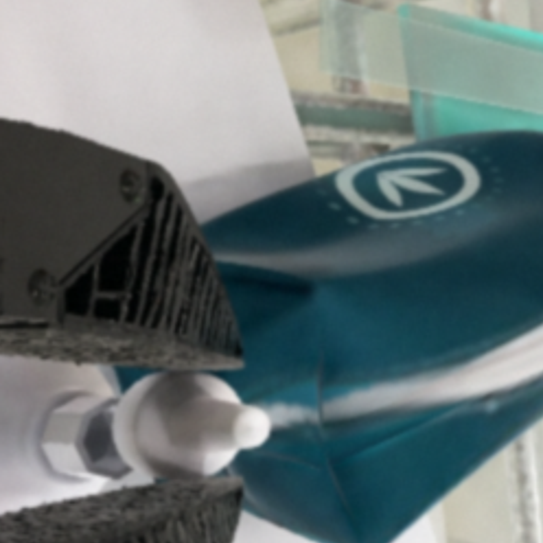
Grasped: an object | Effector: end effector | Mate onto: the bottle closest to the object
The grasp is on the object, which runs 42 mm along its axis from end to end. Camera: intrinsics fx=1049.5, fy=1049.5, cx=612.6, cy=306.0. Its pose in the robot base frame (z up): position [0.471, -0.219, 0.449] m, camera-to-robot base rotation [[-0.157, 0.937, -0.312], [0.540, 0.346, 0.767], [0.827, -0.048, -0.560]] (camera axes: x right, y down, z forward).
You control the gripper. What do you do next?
Tilt the object's tail end 17° away from the camera, pivoting on its leading end. Shift the object 2.8 mm down in the image and 6.7 mm towards the camera. Then push it straight on.

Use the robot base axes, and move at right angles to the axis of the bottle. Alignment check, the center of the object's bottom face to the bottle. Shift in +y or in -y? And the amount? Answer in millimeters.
-y, 5.9 mm

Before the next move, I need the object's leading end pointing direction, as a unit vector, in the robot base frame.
[-0.07, 0.28, -0.96]

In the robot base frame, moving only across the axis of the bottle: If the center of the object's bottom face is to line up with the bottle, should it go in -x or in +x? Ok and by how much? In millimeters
+x, 4.2 mm

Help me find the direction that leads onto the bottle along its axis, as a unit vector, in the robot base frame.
[0.00, 0.00, -1.00]
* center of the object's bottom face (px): (167, 424)
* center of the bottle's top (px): (115, 438)
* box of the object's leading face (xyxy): [110, 371, 221, 478]
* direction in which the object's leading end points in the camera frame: [-0.63, 0.08, 0.77]
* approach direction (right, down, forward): [-0.83, 0.05, 0.56]
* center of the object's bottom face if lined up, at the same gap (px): (131, 439)
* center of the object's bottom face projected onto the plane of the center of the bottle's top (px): (151, 424)
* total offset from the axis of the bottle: 7.3 mm
